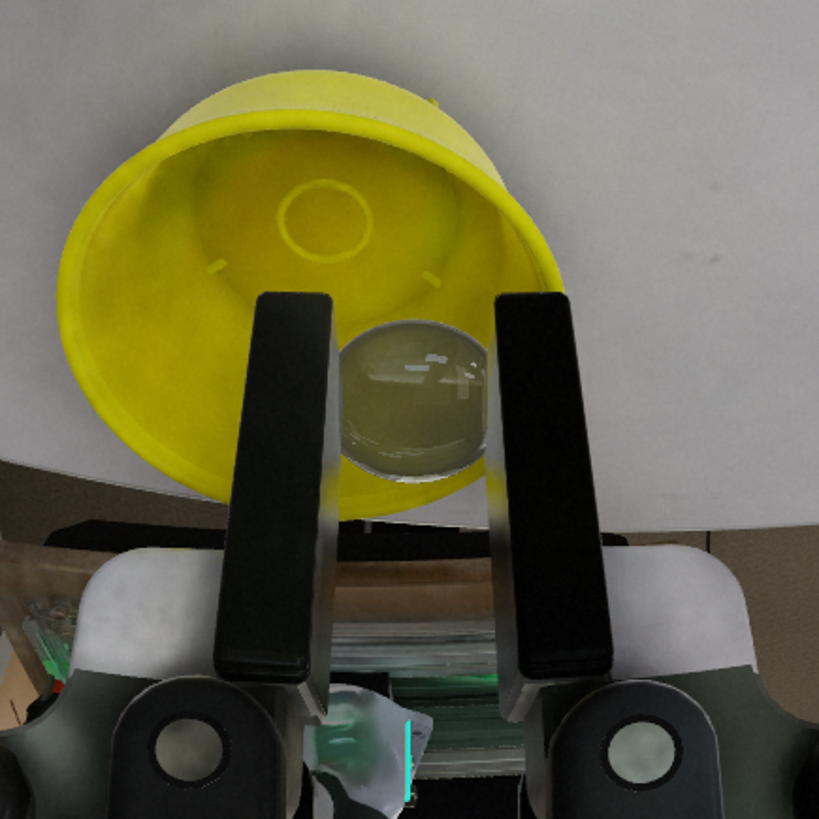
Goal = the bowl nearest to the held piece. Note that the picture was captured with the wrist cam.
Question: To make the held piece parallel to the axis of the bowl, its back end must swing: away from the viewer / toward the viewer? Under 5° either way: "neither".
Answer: away
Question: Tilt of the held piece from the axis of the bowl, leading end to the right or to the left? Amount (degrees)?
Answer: right, 1°
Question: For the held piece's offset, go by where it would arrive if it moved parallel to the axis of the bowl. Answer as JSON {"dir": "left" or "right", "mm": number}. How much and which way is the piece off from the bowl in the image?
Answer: {"dir": "right", "mm": 11.9}
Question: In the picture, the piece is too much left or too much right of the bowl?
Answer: Too much right
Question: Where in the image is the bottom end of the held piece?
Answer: (413, 389)
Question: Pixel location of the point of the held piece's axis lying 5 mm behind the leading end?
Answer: (414, 413)
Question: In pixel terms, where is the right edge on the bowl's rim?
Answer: (551, 362)
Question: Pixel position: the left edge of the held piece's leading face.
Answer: (327, 384)
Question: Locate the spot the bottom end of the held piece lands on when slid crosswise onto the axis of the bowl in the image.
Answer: (302, 387)
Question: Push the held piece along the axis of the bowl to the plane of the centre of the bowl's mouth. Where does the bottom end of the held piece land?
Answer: (412, 354)
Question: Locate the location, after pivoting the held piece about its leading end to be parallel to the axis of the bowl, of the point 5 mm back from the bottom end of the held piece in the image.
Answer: (414, 420)
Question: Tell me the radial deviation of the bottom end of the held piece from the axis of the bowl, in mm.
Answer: 12.0 mm
